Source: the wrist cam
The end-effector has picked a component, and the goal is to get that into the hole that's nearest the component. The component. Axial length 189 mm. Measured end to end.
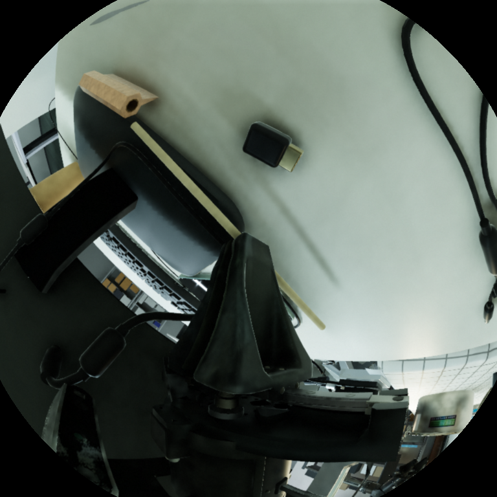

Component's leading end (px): (133, 124)
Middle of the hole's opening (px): (132, 105)
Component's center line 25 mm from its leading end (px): (160, 153)
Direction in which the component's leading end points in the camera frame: [-0.64, -0.69, -0.34]
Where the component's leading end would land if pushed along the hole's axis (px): (122, 117)
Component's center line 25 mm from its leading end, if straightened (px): (163, 145)
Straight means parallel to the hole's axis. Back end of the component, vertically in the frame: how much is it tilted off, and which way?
10°, down
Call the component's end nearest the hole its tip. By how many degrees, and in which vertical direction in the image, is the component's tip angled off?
10° up
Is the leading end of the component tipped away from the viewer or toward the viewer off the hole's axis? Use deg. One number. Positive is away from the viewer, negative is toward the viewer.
-10
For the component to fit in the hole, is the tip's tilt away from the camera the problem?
No
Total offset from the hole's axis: 8.4 mm
